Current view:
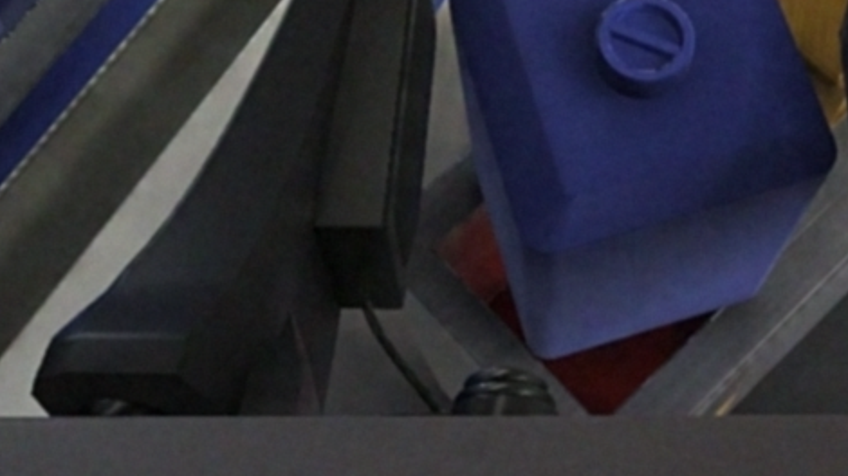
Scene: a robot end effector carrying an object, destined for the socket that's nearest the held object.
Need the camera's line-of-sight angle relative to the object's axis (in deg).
18

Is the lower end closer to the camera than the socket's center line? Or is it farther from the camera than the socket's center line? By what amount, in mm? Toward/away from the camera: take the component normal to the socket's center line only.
4.8 mm farther

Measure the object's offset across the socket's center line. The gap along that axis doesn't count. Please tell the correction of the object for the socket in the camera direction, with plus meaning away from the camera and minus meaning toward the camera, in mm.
-4.8 mm

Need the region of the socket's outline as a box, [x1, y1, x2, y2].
[431, 89, 781, 426]

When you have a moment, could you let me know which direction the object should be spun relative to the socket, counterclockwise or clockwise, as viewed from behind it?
Counterclockwise

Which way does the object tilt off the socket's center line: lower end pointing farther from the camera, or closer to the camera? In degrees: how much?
0 degrees

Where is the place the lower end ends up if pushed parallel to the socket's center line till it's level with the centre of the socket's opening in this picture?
[615, 225]

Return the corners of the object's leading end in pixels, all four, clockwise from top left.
[469, 151], [691, 90], [766, 294], [533, 365]

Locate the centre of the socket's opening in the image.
[607, 249]

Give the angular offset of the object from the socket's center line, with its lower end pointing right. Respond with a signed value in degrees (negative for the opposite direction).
-1
